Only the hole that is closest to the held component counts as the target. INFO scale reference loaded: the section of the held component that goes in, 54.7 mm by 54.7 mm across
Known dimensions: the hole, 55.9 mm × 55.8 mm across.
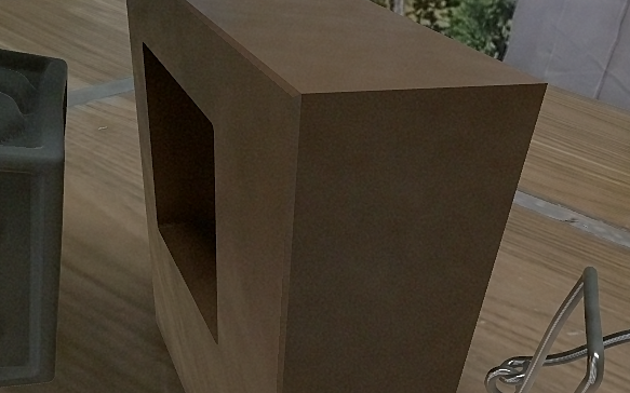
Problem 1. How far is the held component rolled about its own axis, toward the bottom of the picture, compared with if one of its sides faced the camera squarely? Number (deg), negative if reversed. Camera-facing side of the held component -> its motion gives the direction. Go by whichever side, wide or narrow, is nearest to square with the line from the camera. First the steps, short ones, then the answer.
Across its leading end, its midline runs from [59, 304] to [68, 99]
Square to the camera, that would run from [58, 330] to [67, 93]
So it's rolled about 31° toward the bottom of the picture
Answer: 31
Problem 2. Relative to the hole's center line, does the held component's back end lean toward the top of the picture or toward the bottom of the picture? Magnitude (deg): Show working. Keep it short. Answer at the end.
Leading end at [63, 211]
10 mm back along its center line: [9, 209]
If it were straight, that would be at [9, 219]
The difference has a component of 9.5 px toward the top of the picture
At about 4.6 px/mm, that's 9.5 / 4.6 = 2.1 mm
Its back end leans asin(2.1 / 10) = 12° that way, so its leading end points toward the bottom of the picture
Answer: 12° up
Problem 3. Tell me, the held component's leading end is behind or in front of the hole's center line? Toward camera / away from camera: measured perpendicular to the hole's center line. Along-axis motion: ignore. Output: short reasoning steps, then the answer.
Leading end at [63, 211], hole at [178, 189]
Gap along the axis ≈ 24.0 mm
Pushed straight in, it lands at [173, 196]
Its miss has a component of 6.5 px away from the viewer
Scale that way ≈ 0.87 px/mm
Offset = 6.5 / 0.87 = 7.5 mm
Answer: behind
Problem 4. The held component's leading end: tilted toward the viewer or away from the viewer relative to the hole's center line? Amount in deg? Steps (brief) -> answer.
If it were straight, the held component would be seen about 88° from end-on
It's seen about 90° from end-on
Its back end leans 90 - 88 = 2° away from the viewer, so its leading end points toward the viewer
Answer: 2° toward
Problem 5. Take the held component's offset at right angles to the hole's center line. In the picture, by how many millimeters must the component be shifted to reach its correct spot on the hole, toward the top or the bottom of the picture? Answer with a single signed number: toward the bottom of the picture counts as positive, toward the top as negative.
-1.7 mm
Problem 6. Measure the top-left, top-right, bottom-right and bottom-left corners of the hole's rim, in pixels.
[141, 39], [213, 125], [218, 348], [157, 228]
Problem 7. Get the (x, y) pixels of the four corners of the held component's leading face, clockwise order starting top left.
[68, 58], [67, 158], [56, 385], [60, 244]
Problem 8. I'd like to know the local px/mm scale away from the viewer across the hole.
0.9
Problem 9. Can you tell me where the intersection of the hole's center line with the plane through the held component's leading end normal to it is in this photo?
[63, 204]
